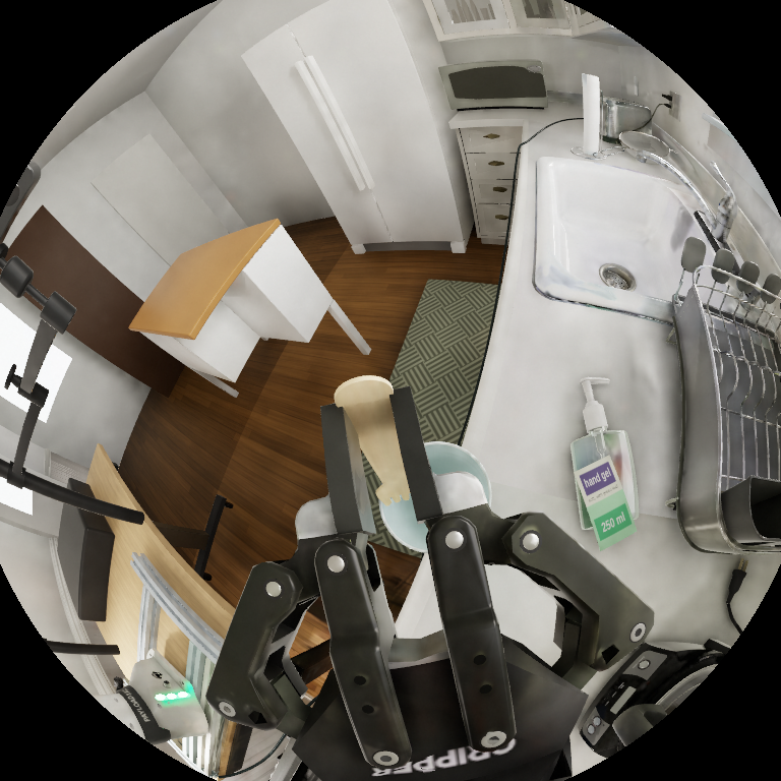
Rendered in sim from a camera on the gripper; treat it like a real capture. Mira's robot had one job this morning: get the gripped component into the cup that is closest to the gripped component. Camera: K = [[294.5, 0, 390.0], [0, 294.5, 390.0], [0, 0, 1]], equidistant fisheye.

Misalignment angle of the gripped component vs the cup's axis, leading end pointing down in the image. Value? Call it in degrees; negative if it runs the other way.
+5
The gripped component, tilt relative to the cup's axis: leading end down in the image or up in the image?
down
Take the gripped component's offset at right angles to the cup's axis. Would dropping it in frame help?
No
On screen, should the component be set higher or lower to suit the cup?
higher
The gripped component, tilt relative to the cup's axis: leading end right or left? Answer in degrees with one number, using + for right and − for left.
-12
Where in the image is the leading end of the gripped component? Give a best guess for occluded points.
(402, 501)
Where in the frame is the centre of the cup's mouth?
(433, 496)
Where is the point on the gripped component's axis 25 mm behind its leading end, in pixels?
(399, 494)
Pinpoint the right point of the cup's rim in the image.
(488, 491)
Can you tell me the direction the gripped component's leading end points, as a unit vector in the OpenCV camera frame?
[0.11, 0.54, 0.84]
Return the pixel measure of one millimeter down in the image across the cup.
1.3
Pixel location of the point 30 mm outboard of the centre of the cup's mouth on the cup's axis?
(424, 491)
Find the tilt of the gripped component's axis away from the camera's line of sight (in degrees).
12°
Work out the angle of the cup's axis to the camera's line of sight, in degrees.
12°
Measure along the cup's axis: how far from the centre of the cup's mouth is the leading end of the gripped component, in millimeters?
Hard to tell when looking along the axis: roughly 0 to 8 mm. A look from the side would help.
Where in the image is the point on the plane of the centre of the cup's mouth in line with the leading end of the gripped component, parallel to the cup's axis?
(404, 501)
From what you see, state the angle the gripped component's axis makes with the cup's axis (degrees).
13°
